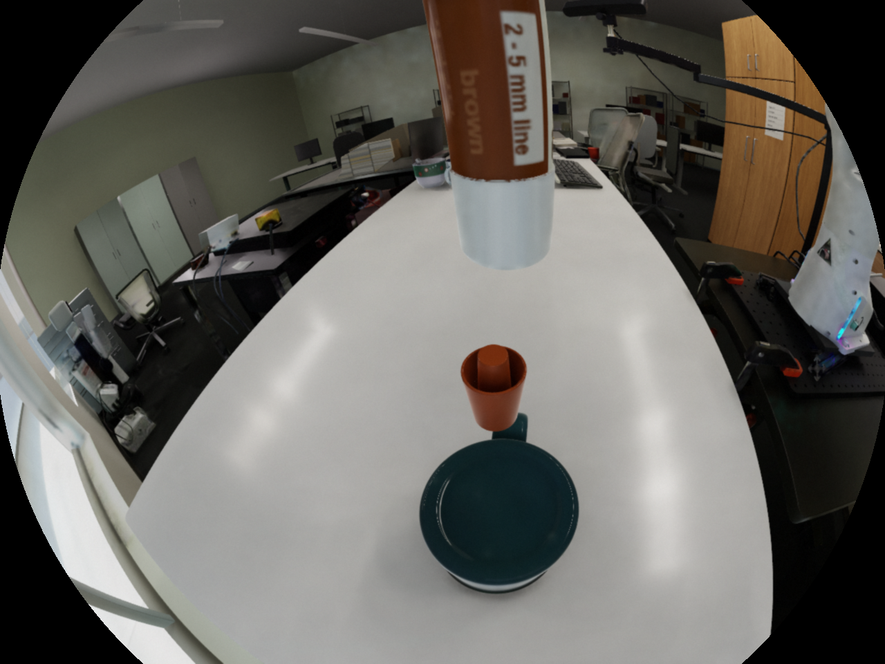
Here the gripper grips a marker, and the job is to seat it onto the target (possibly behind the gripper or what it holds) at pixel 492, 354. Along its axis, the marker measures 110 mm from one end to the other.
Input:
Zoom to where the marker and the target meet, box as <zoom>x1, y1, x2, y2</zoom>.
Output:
<zoom>320, 70, 690, 440</zoom>
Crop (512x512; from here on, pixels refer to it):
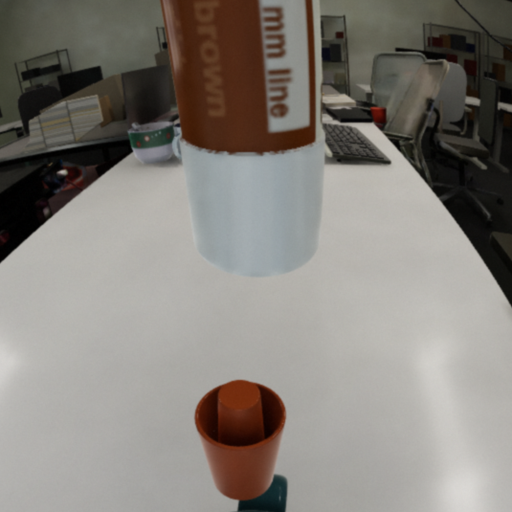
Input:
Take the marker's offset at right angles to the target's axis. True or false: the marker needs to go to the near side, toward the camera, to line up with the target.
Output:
False
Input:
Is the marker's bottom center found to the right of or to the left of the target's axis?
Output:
Right
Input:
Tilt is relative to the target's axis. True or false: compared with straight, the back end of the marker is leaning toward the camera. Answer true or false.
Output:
true
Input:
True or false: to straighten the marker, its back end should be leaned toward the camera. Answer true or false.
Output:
false
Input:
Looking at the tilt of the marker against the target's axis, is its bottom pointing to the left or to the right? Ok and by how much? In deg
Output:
Left, 1°
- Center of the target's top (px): (239, 393)
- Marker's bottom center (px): (256, 242)
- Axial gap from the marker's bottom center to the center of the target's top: 33 mm
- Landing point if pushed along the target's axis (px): (261, 405)
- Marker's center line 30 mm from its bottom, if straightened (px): (236, 23)
